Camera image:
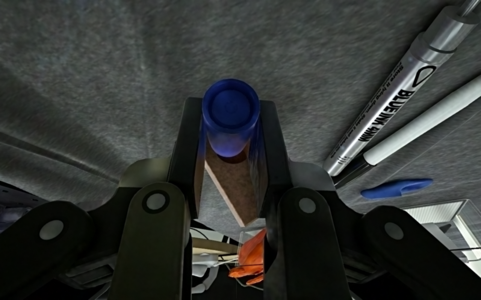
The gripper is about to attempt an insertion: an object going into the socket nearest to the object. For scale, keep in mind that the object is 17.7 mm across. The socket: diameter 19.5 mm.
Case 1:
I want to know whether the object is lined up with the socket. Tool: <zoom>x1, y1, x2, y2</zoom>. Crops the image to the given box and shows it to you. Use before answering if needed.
<zoom>130, 30, 310, 210</zoom>
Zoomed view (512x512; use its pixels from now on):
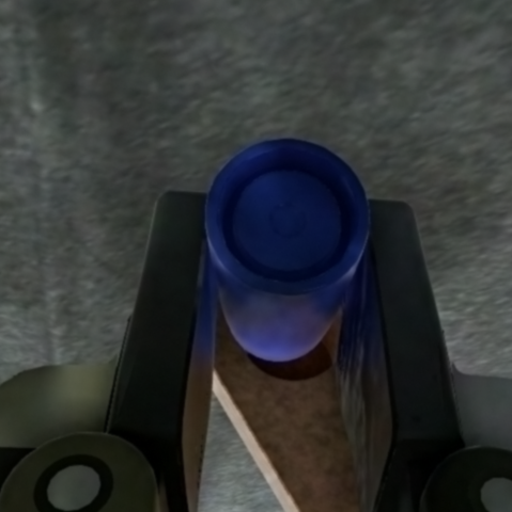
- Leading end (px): [278, 311]
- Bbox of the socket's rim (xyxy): [239, 278, 347, 380]
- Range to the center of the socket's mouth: 11.9 cm
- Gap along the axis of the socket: 8.3 mm
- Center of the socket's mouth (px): [293, 328]
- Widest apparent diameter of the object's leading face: 103 px
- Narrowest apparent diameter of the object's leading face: 100 px
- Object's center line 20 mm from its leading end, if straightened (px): [280, 260]
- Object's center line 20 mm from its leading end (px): [281, 281]
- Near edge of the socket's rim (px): [289, 380]
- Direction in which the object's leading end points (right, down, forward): [-0.07, 0.16, 0.98]

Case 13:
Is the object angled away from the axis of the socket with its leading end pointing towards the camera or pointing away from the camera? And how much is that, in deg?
8° away

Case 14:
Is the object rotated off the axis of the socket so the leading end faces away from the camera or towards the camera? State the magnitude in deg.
8° away

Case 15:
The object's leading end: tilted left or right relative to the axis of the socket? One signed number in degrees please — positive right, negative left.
-1
